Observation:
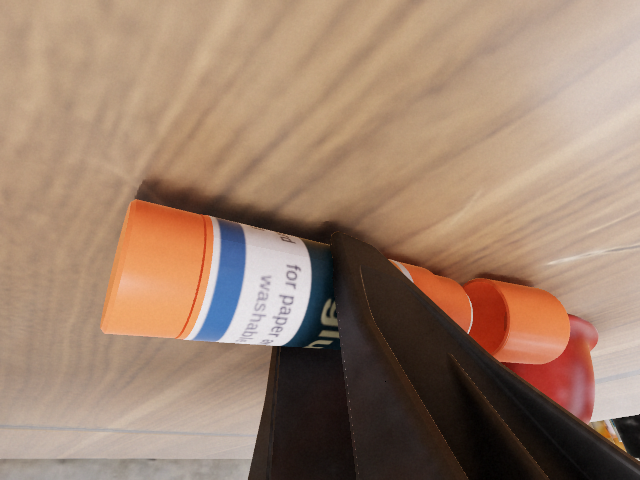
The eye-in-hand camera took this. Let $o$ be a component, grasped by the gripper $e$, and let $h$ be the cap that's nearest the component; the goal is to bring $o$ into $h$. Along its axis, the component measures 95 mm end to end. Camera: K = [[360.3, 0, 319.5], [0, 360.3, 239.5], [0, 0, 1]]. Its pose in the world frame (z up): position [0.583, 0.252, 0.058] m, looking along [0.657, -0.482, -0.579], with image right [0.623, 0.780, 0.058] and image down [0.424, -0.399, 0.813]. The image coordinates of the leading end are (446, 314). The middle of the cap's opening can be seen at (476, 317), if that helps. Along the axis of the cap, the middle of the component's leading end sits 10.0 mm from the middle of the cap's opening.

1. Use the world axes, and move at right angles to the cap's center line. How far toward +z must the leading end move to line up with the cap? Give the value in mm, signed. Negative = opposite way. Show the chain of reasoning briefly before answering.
Move toward the bottom of the picture ≈ -0.2 mm, along [0.23, -0.41, 0.88]
Move further from the camera ≈ -2.7 mm, along [0.44, -0.77, -0.47]
z: -0.2 × 0.88 + -2.7 × -0.47 = 1.1 mm
Answer: 1.1

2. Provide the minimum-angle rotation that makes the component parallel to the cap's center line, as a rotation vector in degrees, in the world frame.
[2, -4, 10]

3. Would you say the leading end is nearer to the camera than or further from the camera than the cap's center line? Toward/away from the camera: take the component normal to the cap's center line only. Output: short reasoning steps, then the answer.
Leading end at (446, 314), cap at (476, 317)
Gap along the axis ≈ 10.0 mm
Pushed straight in, it lands at (470, 317)
Its miss has a component of 6.3 px further from the camera
Scale that way ≈ 2.3 px/mm
Offset = 6.3 / 2.3 = 2.7 mm
Answer: further

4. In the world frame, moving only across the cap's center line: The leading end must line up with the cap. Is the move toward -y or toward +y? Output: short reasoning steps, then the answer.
Move toward the bottom of the picture ≈ -0.2 mm, along [0.23, -0.41, 0.88]
Move further from the camera ≈ -2.7 mm, along [0.44, -0.77, -0.47]
y: -0.2 × -0.41 + -2.7 × -0.77 = 2.2 mm
Answer: +y

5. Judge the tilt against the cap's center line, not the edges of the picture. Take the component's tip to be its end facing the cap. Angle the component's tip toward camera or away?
toward

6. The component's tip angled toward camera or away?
away

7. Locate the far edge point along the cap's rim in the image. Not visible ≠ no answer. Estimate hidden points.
(451, 314)

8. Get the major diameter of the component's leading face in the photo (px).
66 px

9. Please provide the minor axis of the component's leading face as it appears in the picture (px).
53 px

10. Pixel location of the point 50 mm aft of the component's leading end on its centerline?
(315, 294)

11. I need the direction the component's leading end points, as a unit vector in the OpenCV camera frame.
[0.84, 0.21, 0.50]

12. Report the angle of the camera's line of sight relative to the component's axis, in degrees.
39°

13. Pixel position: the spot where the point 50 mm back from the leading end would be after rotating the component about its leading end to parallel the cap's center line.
(299, 295)

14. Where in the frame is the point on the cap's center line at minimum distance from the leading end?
(452, 314)
